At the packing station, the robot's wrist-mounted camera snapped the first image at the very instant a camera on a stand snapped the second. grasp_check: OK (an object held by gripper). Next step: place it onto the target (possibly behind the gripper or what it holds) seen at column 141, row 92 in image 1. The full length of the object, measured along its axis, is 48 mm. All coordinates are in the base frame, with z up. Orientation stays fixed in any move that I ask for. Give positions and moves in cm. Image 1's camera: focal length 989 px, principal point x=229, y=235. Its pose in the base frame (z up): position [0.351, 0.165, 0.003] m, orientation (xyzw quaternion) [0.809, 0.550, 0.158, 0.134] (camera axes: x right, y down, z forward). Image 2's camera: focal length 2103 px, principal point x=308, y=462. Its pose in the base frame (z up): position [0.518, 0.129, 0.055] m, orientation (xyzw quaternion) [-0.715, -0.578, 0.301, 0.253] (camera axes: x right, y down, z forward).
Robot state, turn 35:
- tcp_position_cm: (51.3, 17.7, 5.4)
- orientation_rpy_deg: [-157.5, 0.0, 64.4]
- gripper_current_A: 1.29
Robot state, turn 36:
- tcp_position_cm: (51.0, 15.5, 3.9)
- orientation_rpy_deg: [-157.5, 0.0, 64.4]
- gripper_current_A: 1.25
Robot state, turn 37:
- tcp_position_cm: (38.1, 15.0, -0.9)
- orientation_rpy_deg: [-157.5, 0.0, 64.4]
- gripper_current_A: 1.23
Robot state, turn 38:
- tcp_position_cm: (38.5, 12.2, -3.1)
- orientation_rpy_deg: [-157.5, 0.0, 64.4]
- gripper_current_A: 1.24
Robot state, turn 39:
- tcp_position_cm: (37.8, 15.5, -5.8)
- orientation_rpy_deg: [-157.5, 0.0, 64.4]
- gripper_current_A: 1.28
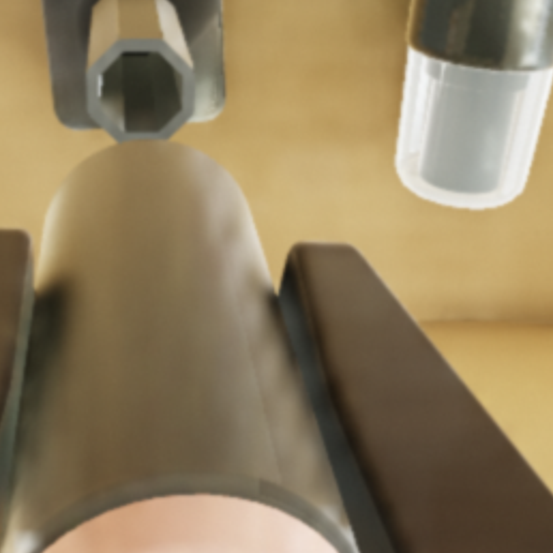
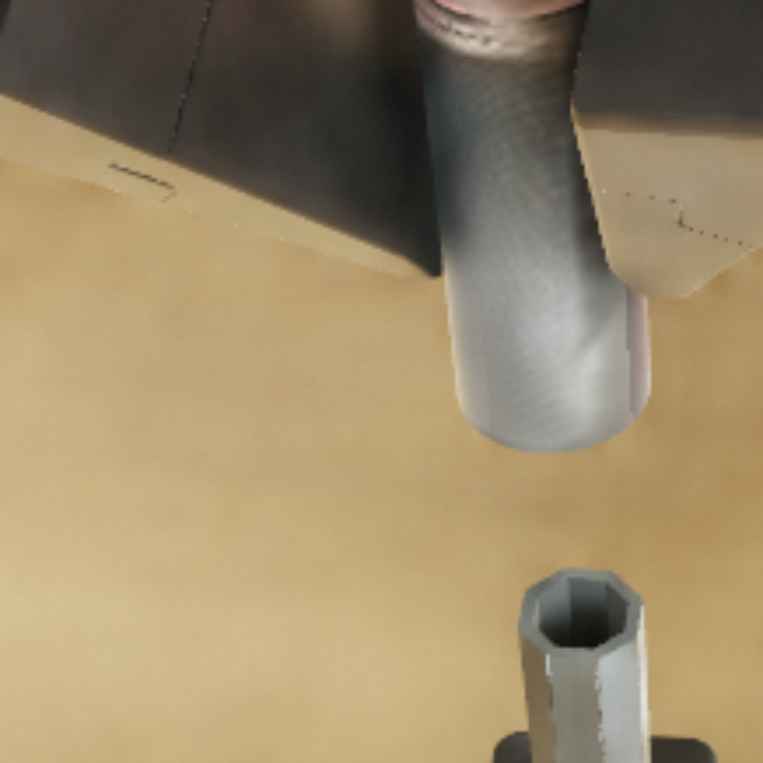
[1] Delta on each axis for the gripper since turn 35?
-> (-13.5, -2.2, -11.2)
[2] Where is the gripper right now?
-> (37.8, 15.5, -5.8)
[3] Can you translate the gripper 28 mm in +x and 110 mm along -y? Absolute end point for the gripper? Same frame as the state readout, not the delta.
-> (40.6, 4.5, -5.8)
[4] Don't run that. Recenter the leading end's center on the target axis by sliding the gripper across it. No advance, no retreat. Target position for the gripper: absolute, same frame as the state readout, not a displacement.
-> (37.5, 15.6, -5.8)
